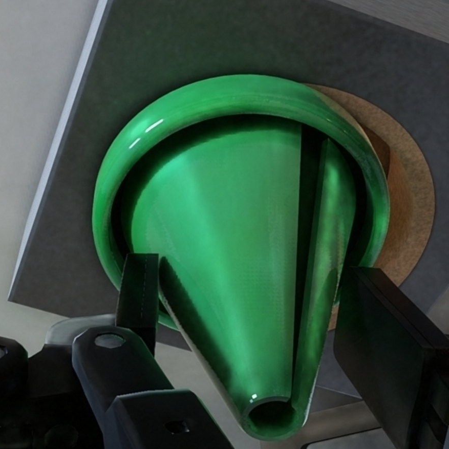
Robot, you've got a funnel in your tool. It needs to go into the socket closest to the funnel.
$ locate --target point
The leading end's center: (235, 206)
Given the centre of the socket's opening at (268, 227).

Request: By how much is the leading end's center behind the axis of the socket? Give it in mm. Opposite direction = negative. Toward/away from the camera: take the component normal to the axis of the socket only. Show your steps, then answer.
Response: Leading end at (235, 206), socket at (268, 227)
Gap along the axis ≈ 2.1 mm
Pushed straight in, it lands at (235, 201)
Its miss has a component of 30.6 px toward the viewer
Scale that way ≈ 3.22 px/mm
Offset = 30.6 / 3.22 = 9.5 mm
So: -9.5
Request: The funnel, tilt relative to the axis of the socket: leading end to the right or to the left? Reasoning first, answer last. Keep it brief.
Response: Leading end at (235, 206)
50 mm back along its center line: (259, 344)
If it were straight, that would be at (253, 353)
The difference has a component of 7.4 px to the right
At about 5.2 px/mm, that's 7.4 / 5.2 = 1.4 mm
Its rear end leans asin(1.4 / 50) = 2° that way, so its leading end points to the left
So: left
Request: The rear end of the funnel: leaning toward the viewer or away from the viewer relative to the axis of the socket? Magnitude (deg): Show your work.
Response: Leading end at (235, 206)
50 mm back along its center line: (259, 344)
If it were straight, that would be at (253, 353)
The difference has a component of 7.7 px toward the viewer
At about 3.67 px/mm, that's 7.7 / 3.67 = 2.1 mm
Its rear end leans asin(2.1 / 50) = 2° that way, so its leading end points away from the viewer
So: toward, 2°
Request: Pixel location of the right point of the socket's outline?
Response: (413, 207)
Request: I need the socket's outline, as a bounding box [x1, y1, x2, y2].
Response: [130, 103, 413, 328]
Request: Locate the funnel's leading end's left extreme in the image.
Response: (97, 229)
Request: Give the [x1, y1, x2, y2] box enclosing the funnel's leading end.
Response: [94, 74, 380, 314]
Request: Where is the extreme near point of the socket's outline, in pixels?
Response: (252, 105)
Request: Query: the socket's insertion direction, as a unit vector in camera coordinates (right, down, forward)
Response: [0.05, -0.59, 0.81]
